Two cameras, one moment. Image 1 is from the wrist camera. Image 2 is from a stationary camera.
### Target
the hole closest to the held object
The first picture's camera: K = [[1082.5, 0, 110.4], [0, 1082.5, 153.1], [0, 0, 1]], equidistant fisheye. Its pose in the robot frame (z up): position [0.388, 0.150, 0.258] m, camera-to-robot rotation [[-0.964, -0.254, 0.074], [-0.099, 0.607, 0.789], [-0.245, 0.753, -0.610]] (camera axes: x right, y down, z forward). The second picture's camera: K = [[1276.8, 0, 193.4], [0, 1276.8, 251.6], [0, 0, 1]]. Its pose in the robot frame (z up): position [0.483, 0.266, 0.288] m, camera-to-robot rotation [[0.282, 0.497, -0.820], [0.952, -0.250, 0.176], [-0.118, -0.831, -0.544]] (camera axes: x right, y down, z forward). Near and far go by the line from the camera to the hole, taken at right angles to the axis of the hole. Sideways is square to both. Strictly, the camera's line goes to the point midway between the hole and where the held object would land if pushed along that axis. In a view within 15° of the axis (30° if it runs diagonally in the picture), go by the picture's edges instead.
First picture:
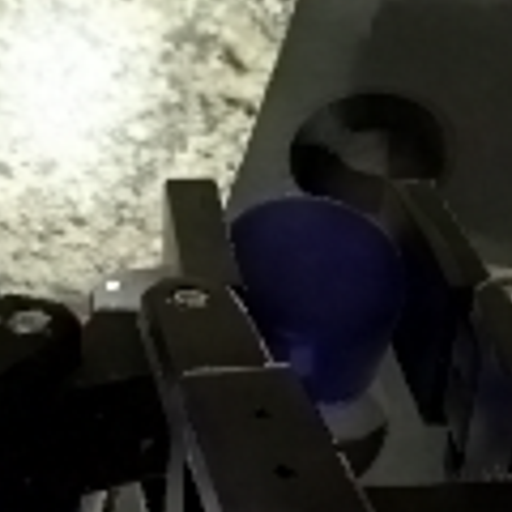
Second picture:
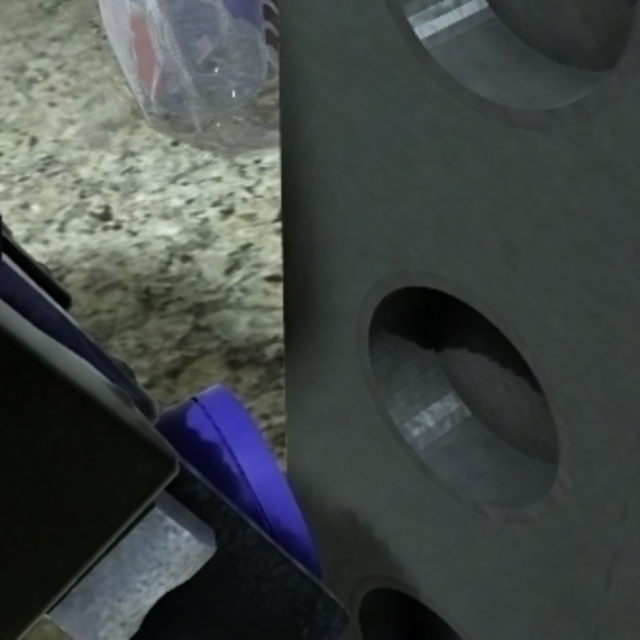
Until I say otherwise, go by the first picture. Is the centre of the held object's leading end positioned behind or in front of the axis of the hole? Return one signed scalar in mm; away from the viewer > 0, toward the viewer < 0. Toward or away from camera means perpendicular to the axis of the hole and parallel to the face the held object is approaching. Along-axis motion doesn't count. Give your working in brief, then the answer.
The first picture: leading end at [291, 342], hole at [293, 419]
The second picture: leading end at [269, 485], hole at [457, 399]
Let g be the gap along the axis, d the offset away from the first picture's camera, and s the offset to the right in the first picture
s ≈ 3.0 mm
In the first picture it looks 11.9 mm out along the axis: 0.48 g + 0.88 d - 0.01 s = 11.9
In the second picture it looks 26.1 mm out along the axis: 0.82 g + 0.28 d + 0.49 s = 26.1
Solving: g = 31.2 mm, d = -3.5 mm
Answer: -3.5
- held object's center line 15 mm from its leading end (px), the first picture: [307, 280]
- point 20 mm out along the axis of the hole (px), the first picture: [278, 364]
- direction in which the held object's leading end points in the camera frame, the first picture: [-0.04, 0.73, 0.68]
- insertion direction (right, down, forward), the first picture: [0.27, 0.66, 0.70]
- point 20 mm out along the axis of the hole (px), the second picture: [353, 470]
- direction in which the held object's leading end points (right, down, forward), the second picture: [0.89, -0.42, 0.17]
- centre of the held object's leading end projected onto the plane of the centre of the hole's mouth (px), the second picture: [435, 374]
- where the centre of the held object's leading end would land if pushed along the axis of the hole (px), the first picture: [313, 431]
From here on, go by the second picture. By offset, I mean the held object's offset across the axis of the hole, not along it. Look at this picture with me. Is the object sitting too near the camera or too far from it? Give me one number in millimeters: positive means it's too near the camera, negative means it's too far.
-1.0 mm
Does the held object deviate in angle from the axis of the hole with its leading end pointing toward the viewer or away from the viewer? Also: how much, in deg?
17° toward
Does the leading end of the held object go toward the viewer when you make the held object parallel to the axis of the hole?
no
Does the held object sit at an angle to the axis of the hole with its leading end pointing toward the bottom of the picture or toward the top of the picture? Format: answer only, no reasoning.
down
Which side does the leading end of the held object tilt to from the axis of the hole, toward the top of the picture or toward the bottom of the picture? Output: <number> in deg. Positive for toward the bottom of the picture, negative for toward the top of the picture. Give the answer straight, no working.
7
